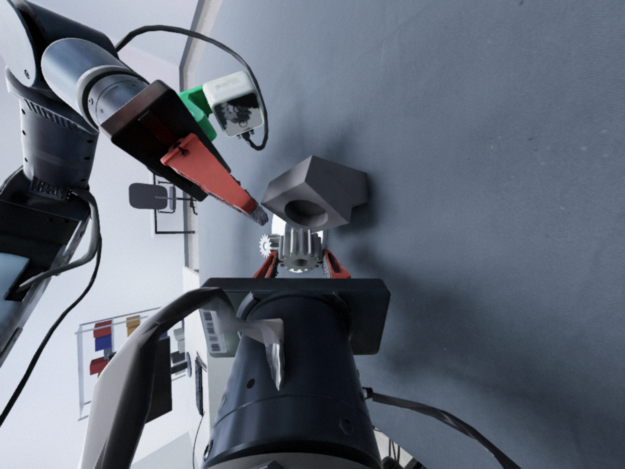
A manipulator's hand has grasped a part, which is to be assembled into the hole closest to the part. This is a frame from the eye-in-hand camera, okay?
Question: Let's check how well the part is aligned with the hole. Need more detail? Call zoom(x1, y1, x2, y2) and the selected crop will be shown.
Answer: zoom(240, 190, 350, 300)
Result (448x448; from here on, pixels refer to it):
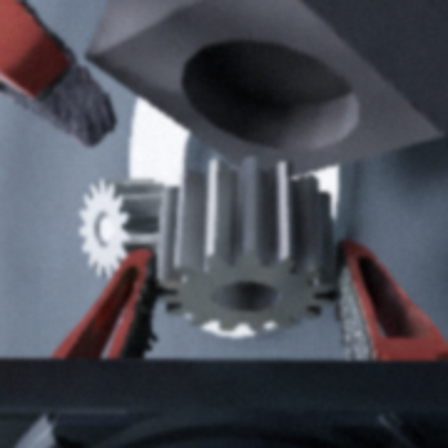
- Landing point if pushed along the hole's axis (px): [267, 128]
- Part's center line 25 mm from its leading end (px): [246, 296]
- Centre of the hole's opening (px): [269, 99]
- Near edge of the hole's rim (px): [283, 45]
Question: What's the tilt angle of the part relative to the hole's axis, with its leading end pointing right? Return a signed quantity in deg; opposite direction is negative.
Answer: -12
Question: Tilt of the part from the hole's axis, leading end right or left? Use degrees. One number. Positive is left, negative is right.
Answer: 12
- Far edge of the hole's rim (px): [257, 145]
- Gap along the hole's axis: 0.0230 m
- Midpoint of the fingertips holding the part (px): [248, 250]
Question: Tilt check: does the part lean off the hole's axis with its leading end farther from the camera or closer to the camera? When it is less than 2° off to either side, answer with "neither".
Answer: Farther
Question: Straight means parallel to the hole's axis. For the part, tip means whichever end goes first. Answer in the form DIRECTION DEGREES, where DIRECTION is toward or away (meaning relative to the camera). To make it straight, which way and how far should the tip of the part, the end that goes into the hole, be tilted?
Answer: toward 6
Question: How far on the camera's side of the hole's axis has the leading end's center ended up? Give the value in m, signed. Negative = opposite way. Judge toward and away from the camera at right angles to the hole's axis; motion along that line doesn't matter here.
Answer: -0.0133
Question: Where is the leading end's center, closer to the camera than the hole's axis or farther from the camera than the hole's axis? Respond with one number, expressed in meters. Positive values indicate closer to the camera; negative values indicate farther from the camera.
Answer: -0.0133
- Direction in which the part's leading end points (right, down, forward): [-0.02, -0.83, 0.55]
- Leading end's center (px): [247, 204]
